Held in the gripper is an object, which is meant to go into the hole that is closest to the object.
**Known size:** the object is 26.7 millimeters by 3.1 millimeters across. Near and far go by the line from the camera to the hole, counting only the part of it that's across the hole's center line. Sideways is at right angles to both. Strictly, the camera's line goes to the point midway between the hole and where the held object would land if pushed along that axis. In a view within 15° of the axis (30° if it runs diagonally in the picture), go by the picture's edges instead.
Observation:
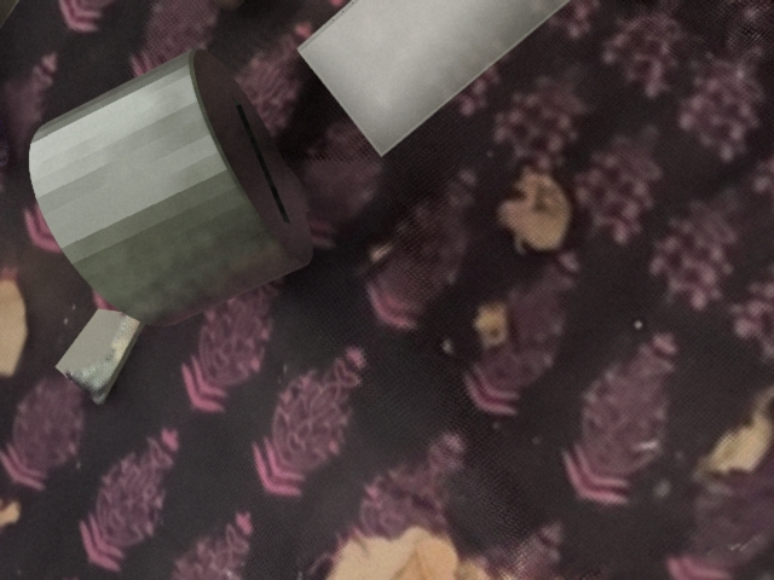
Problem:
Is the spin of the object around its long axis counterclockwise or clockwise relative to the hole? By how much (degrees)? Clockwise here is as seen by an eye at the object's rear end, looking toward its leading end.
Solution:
13° counterclockwise
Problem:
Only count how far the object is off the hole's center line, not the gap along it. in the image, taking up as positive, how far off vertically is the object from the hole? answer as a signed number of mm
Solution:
+3 mm
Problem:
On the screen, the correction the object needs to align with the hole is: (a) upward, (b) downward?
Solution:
(b) downward
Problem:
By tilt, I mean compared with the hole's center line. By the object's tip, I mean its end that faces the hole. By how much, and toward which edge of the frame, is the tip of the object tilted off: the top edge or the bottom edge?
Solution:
14° toward the bottom edge
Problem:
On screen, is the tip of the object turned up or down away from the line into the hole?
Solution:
down
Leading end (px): (340, 105)
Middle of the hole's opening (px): (261, 161)
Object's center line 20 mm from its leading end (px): (417, 39)
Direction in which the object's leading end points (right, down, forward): [-0.78, 0.62, 0.10]
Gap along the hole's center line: 20 mm
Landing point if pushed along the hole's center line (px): (255, 145)
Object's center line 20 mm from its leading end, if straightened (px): (430, 61)
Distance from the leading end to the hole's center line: 3 mm
